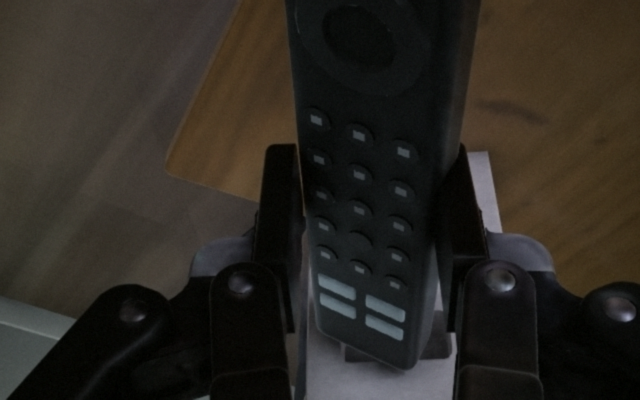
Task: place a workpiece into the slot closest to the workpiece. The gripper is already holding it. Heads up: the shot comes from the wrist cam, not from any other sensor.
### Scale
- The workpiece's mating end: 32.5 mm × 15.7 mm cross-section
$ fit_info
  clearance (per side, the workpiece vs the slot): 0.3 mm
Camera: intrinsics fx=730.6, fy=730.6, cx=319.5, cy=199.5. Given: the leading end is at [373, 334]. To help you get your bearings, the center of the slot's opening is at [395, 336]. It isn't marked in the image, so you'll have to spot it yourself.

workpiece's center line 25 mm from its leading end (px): [374, 291]
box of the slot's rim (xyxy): [340, 309, 453, 363]
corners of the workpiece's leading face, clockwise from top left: [341, 296], [428, 335], [407, 376], [318, 334]
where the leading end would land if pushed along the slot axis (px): [373, 337]
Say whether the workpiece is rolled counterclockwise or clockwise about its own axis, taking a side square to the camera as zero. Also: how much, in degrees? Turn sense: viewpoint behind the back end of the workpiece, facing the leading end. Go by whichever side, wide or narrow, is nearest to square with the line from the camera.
24° clockwise
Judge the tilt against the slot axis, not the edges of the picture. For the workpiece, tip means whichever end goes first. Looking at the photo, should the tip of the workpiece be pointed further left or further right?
It should be pointed further right.
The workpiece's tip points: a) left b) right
a
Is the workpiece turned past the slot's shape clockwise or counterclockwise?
clockwise
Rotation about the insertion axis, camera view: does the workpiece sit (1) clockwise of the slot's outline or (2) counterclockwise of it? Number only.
1
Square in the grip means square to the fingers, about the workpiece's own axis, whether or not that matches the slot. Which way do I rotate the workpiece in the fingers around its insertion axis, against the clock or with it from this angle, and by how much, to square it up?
Against the clock, 27°
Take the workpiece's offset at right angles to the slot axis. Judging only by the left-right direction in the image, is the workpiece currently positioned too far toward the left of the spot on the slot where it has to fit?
Yes
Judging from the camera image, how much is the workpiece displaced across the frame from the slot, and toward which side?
6.6 mm toward the left
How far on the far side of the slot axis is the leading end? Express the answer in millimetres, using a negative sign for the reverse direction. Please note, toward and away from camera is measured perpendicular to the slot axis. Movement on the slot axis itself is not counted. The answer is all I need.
0.2
